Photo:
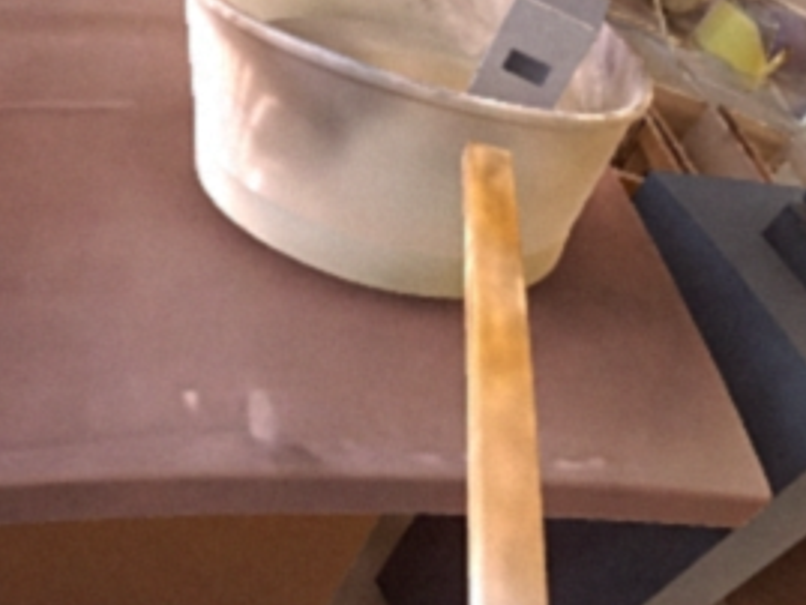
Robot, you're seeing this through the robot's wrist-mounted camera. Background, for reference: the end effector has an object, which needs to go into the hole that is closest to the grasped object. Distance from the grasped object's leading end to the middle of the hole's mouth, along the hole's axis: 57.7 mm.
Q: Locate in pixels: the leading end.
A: (486, 153)
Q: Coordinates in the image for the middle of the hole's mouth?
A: (526, 67)
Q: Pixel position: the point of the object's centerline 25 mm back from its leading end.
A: (490, 213)
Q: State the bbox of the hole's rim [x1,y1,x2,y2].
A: [500, 47, 553, 87]
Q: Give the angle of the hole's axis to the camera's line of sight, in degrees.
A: 22
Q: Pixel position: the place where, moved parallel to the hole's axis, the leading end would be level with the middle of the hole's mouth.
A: (527, 68)
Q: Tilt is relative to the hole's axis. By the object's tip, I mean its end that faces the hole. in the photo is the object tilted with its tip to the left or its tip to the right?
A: left
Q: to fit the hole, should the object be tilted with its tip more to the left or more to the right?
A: right
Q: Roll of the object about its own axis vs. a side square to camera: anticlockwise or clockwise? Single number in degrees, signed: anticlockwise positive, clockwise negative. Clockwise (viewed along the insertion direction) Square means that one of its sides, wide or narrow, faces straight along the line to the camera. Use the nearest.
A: -23
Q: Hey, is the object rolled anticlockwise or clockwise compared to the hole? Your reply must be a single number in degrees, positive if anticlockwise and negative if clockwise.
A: 4
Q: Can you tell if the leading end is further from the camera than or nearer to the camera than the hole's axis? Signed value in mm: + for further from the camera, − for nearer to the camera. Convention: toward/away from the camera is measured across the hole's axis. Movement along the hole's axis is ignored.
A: 0.0
